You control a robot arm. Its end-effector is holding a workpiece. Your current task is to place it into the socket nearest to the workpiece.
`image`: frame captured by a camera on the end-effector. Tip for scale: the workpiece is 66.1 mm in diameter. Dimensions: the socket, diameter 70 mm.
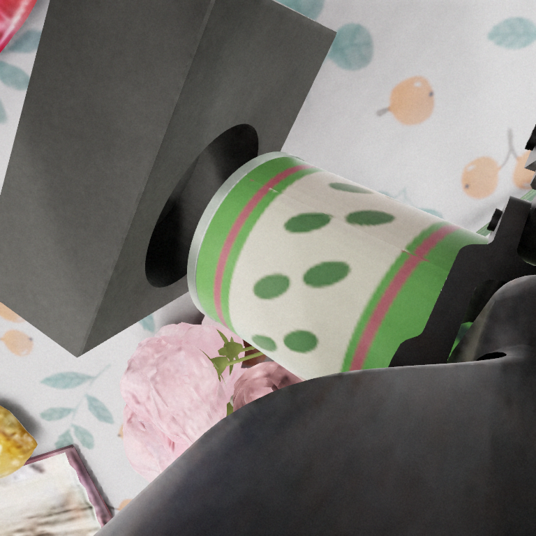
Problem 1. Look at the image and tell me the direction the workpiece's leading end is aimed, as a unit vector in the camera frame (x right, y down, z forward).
[-0.74, -0.42, 0.52]

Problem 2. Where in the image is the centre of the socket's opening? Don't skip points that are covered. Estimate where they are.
(206, 209)

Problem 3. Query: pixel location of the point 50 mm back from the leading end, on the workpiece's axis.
(370, 301)

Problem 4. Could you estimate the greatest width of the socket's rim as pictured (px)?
188 px

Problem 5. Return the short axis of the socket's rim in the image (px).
65 px

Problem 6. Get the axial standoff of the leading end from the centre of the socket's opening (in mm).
23.0 mm

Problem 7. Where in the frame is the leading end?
(255, 239)

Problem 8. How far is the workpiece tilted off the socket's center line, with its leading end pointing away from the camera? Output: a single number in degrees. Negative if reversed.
20.6

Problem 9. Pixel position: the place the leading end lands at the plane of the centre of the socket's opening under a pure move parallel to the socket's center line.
(205, 207)

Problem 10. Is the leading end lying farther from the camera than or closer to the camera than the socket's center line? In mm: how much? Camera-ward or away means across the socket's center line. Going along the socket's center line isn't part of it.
Closer, 1.8 mm

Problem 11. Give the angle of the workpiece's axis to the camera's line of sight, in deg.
55.9 degrees

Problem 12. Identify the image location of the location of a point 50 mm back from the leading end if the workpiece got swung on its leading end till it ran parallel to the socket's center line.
(374, 313)

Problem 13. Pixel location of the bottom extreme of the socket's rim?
(157, 287)

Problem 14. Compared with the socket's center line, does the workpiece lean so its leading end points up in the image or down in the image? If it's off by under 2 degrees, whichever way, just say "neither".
Down

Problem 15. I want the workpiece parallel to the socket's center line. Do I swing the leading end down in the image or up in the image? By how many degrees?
Up, 2.8 degrees

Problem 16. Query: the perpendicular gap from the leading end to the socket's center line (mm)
1.8 mm
